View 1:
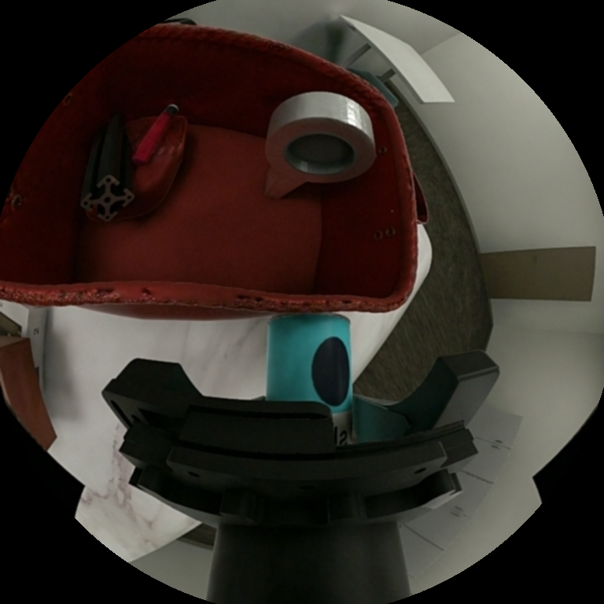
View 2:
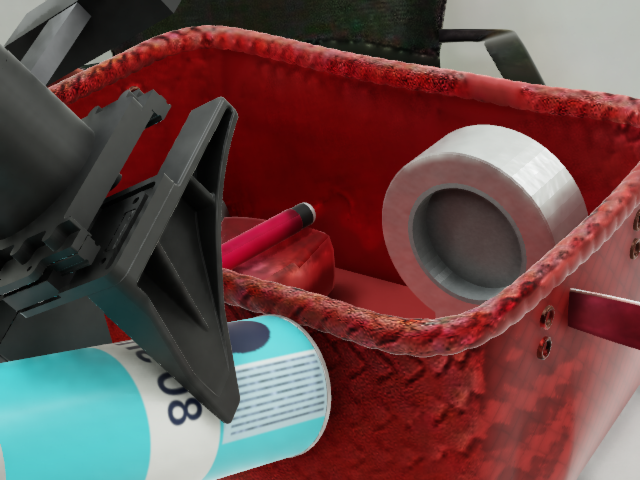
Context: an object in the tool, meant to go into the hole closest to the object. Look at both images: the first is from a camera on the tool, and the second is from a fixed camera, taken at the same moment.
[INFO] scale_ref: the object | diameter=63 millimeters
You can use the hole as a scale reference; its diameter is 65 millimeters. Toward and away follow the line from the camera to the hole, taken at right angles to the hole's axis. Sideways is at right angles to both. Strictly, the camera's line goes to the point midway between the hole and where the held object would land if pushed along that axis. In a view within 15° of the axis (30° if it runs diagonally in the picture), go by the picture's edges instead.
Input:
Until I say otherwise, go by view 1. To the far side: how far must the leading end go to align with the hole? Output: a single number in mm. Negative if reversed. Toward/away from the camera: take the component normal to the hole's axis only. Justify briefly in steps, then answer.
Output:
View 1: leading end at (309, 323), hole at (320, 156)
View 2: leading end at (277, 385), hole at (465, 245)
Let g be the gap along the axis, d the offset away from view 1's camera, and s the offset to the right in view 1
s ≈ -3.5 mm
In view 1 it looks 116.4 mm out along the axis: 0.78 g + 0.62 d + 0.01 s = 116.4
In view 2 it looks -8.1 mm across the axis (down is positive): 0.95 d + 0.31 s = -8.1
Solving: g = 155.1 mm, d = -7.4 mm
Answer: 7.4
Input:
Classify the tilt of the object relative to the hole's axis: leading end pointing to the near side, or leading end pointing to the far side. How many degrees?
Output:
21° to the far side
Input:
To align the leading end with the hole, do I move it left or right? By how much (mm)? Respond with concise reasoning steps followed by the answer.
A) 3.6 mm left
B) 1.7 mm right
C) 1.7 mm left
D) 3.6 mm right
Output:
Leading end at (309, 323), hole at (320, 156)
Gap along the axis ≈ 154.8 mm
Pushed straight in, it lands at (316, 151)
Its miss has a component of 3.8 px left
Scale that way ≈ 1.07 px/mm
Offset = 3.8 / 1.07 = 3.6 mm
Answer: D
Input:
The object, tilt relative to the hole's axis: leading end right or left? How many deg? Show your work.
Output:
Leading end at (309, 323)
50 mm back along its center line: (309, 389)
If it were straight, that would be at (305, 384)
The difference has a component of 3.8 px right
At about 1.31 px/mm, that's 3.8 / 1.31 = 2.9 mm
Its tail end leans asin(2.9 / 50) = 3° that way, so its leading end points left
Answer: 3° left
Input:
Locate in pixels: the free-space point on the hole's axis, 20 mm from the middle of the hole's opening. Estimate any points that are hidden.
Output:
(319, 172)
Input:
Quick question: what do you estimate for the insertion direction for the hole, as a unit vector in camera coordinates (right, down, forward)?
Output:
[0.05, -1.00, 0.00]
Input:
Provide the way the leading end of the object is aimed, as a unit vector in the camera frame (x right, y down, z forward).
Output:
[0.01, -0.94, 0.35]
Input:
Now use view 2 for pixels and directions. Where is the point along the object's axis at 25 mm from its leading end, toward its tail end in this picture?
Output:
(236, 395)
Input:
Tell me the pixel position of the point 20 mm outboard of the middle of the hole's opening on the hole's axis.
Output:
(446, 262)
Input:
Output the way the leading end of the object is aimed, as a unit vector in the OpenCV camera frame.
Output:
[0.67, -0.08, 0.74]
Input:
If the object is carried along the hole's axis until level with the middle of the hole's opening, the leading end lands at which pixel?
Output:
(454, 234)
